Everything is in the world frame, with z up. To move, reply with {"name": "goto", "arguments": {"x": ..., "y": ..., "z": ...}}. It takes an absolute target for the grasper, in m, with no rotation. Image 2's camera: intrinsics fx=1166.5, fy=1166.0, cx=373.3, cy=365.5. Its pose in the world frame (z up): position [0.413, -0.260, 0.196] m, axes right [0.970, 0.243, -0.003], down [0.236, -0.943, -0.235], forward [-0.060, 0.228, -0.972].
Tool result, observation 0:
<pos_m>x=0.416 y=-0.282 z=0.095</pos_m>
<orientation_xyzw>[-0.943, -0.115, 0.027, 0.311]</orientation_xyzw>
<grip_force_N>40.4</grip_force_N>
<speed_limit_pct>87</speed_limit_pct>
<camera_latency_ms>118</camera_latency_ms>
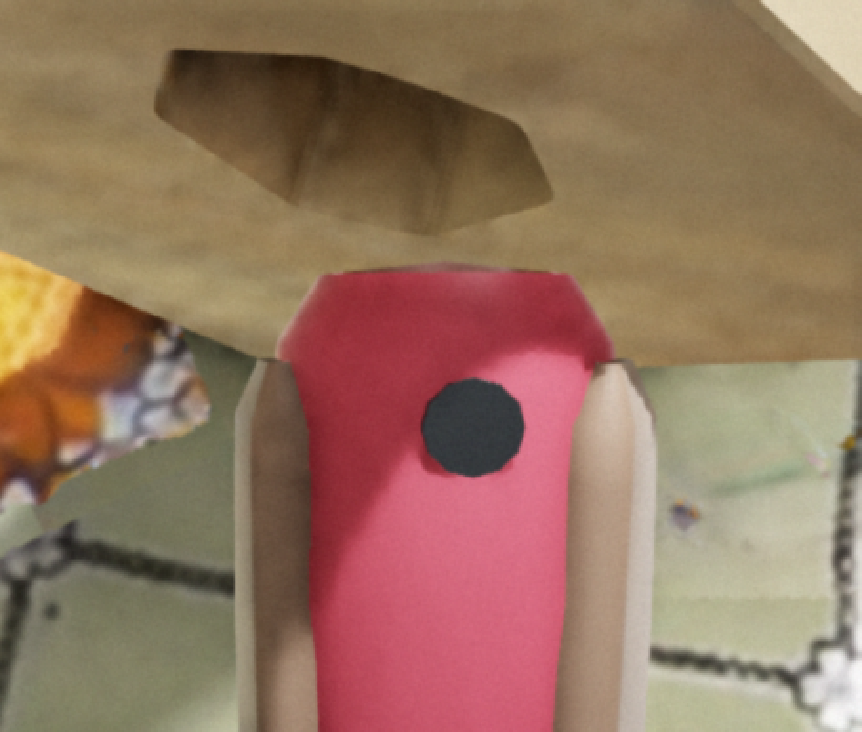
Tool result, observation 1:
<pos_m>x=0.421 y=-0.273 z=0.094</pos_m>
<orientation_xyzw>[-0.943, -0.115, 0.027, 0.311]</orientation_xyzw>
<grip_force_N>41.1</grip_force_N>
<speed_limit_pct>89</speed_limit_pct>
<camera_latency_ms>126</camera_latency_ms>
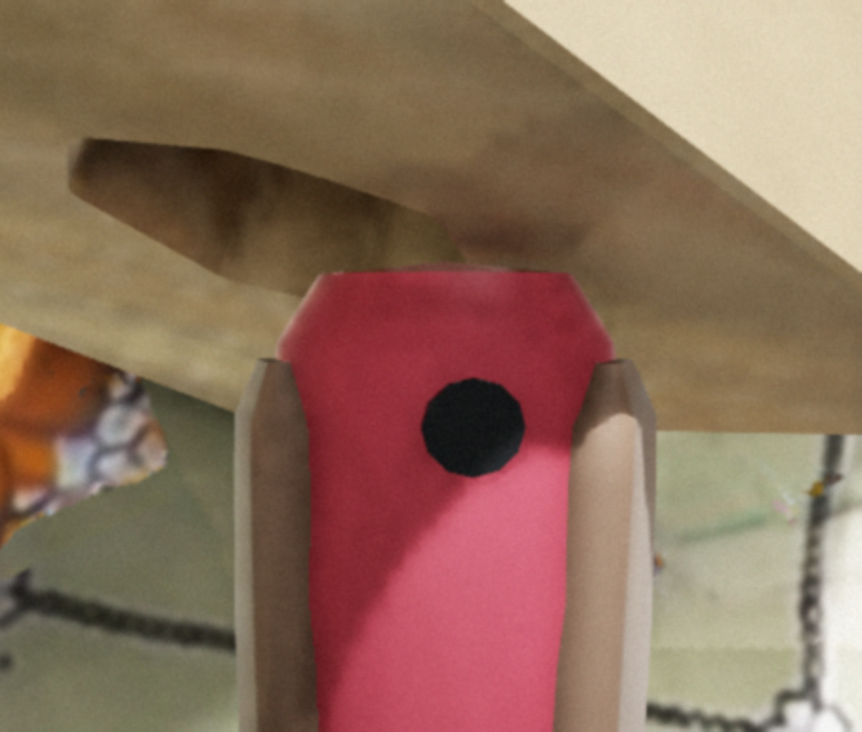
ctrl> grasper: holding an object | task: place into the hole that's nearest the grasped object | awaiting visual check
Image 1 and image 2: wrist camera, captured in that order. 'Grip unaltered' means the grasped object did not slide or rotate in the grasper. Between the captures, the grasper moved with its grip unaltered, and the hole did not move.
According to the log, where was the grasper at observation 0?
x=0.416 y=-0.282 z=0.095

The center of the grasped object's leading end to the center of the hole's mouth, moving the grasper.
{"name": "goto", "arguments": {"x": 0.406, "y": -0.269, "z": 0.080}}

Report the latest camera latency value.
126 ms
